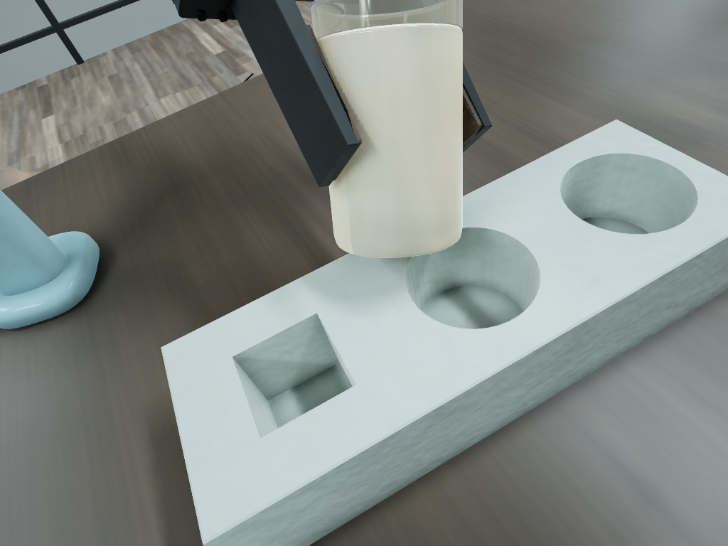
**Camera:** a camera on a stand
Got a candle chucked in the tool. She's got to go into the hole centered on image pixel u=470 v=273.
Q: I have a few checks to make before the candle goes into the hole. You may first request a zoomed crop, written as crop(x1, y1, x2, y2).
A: crop(210, 0, 660, 450)
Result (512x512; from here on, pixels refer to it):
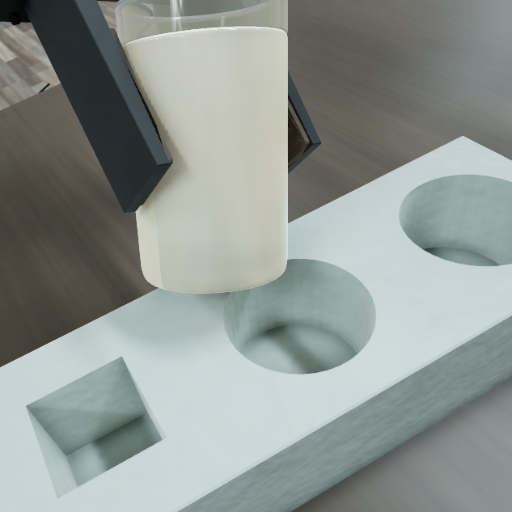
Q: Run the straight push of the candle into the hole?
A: Not yet. Tilt the candle's top 4° left and 29° closer to the camera, pivoting on its lower end. Move the candle 2.70 cm right and 1.19 cm closer to the camera. Then guide it straight in.
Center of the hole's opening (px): (296, 311)
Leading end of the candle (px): (214, 272)
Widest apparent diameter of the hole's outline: 153 px
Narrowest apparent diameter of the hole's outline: 115 px
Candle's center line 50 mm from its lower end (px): (206, 121)
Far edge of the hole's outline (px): (288, 259)
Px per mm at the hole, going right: 3.0
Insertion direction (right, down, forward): [0.18, 0.64, 0.75]
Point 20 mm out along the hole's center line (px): (296, 271)
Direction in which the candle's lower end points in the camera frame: [0.08, 0.94, 0.34]
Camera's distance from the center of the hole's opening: 18.3 cm
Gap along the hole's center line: 1.17 cm
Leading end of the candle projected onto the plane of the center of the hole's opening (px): (218, 294)
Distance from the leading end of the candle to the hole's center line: 2.95 cm
